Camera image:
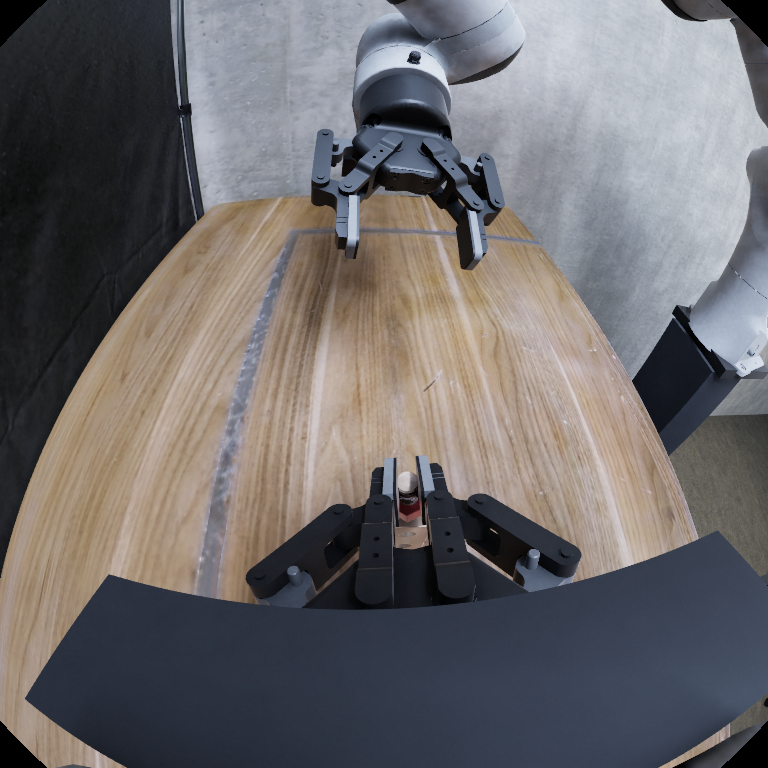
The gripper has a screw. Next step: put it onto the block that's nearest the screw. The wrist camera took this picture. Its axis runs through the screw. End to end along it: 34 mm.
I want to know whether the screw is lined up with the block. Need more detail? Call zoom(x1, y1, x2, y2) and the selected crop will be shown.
zoom(360, 450, 460, 550)
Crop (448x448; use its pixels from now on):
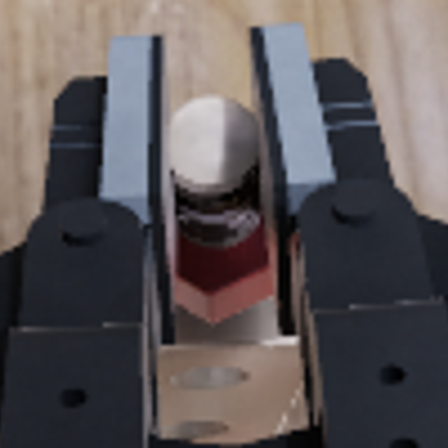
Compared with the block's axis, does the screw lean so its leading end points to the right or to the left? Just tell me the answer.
Right
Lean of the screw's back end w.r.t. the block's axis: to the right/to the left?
Left
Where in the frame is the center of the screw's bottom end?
[218, 241]
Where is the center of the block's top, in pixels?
[213, 248]
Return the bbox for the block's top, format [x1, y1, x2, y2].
[104, 151, 328, 350]
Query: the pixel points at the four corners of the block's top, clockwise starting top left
[104, 156], [307, 151], [328, 341], [111, 350]
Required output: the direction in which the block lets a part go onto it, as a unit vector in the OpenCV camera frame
[-0.04, 0.66, 0.75]
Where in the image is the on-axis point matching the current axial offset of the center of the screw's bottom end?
[216, 238]
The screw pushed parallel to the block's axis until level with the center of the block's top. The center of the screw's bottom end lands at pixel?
[215, 251]
